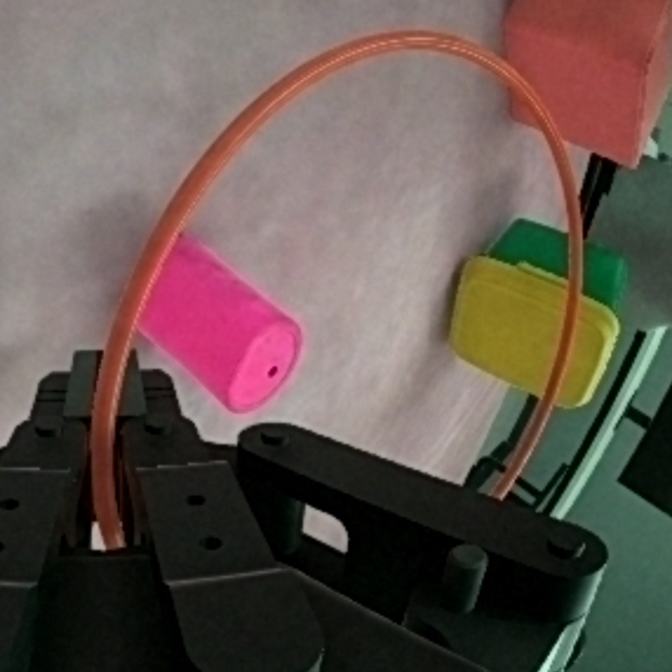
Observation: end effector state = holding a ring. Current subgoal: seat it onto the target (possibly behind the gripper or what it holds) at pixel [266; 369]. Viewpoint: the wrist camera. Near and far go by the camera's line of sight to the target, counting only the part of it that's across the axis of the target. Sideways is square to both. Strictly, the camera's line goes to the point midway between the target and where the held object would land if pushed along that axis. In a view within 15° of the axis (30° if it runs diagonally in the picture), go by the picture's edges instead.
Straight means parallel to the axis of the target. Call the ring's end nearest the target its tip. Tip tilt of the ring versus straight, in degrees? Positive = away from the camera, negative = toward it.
+18.9°
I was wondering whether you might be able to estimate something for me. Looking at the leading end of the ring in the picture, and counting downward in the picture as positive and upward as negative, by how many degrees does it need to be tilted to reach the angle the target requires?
-3.4°
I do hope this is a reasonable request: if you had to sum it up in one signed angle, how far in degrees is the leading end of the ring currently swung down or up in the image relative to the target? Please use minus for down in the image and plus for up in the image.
-3.4°
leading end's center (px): [399, 375]
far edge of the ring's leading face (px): [515, 461]
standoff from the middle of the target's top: 32.5 mm
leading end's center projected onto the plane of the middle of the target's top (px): [294, 307]
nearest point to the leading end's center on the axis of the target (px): [365, 441]
